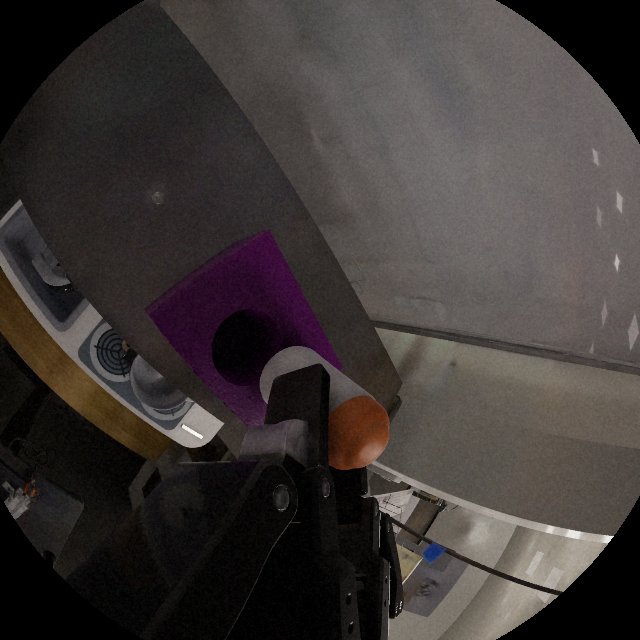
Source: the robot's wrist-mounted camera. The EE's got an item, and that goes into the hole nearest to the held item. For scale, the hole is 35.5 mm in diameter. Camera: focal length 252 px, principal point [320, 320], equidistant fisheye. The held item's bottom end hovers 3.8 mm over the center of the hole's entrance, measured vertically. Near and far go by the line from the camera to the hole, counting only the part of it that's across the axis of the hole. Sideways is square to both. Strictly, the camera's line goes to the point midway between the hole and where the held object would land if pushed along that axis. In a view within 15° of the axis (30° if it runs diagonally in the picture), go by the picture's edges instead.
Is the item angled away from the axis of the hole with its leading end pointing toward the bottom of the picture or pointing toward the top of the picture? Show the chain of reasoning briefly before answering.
Leading end at [290, 376]
50 mm back along its center line: [355, 435]
If it were straight, that would be at [372, 411]
The difference has a component of 28.0 px toward the bottom of the picture
At about 2.74 px/mm, that's 28.0 / 2.74 = 10.2 mm
Its rear end leans asin(10.2 / 50) = 12° that way, so its leading end points toward the top of the picture
=> up
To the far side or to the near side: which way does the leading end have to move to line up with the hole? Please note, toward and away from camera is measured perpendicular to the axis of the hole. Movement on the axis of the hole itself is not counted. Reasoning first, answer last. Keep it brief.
Leading end at [290, 376], hole at [248, 348]
Gap along the axis ≈ 3.8 mm
Pushed straight in, it lands at [285, 374]
Its miss has a component of 44.6 px to the far side
Scale that way ≈ 1.73 px/mm
Offset = 44.6 / 1.73 = 25.8 mm
=> near side
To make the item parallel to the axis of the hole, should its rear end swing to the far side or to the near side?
far side
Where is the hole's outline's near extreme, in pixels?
[215, 331]
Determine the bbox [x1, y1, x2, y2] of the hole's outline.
[211, 308, 281, 386]
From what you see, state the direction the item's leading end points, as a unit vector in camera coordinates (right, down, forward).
[-0.55, -0.26, 0.80]
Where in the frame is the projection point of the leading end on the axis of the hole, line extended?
[252, 350]
